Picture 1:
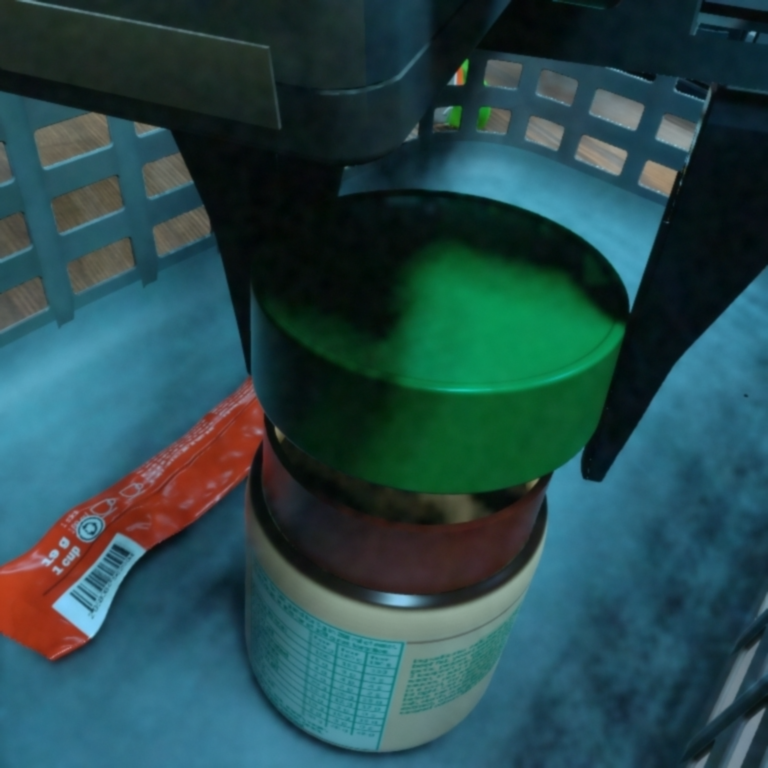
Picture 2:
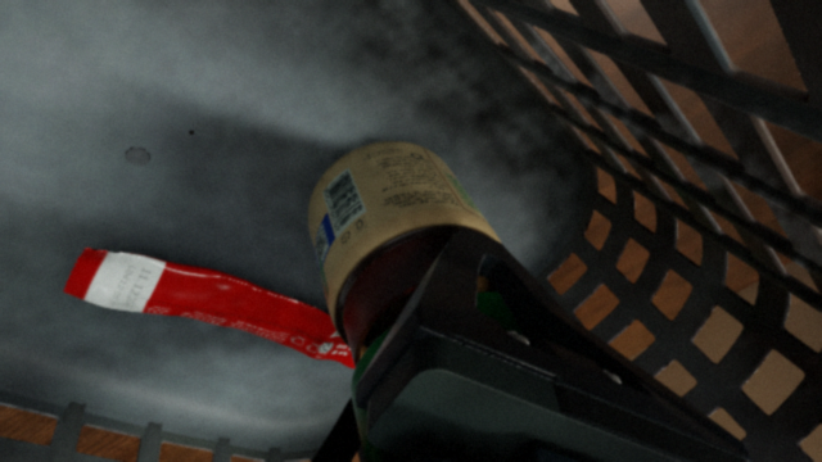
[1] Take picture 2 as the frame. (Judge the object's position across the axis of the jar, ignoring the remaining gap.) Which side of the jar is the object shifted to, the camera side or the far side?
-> The camera side, 0.9 mm.

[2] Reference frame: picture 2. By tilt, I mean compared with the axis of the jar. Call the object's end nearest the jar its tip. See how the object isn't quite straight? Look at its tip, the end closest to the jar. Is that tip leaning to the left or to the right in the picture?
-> Right

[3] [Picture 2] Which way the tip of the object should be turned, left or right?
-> It should be turned to the left.

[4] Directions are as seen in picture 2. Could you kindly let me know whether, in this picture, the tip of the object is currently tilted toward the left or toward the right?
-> The tip is tilted toward the right.
